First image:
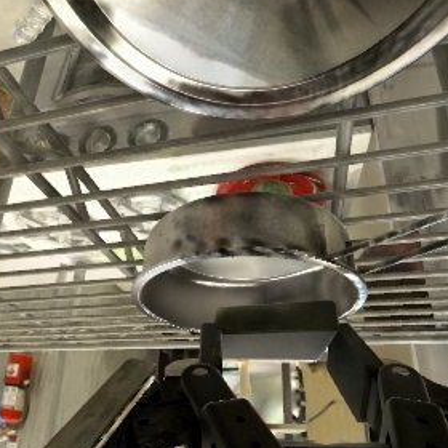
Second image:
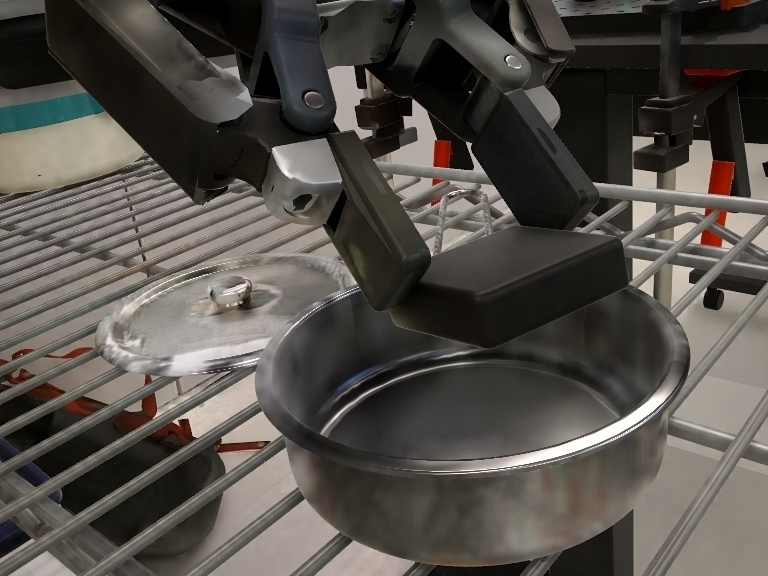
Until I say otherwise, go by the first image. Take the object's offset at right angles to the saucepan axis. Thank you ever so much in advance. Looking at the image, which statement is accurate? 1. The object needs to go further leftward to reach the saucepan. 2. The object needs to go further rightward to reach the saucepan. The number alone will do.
1
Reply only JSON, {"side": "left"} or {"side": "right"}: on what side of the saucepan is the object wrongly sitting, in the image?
{"side": "right"}
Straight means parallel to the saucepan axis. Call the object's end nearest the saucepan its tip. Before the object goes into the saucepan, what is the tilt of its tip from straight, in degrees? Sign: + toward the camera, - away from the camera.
-5.7°
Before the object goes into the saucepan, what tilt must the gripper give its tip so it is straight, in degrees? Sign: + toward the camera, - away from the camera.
+5.7°
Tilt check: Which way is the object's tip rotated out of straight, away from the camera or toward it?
The tip is rotated 5.7° away from the camera.
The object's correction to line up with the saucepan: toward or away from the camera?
Toward
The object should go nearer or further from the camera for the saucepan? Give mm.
Nearer, 4.7 mm.
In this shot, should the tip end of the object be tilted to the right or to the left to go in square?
It should be tilted to the right.
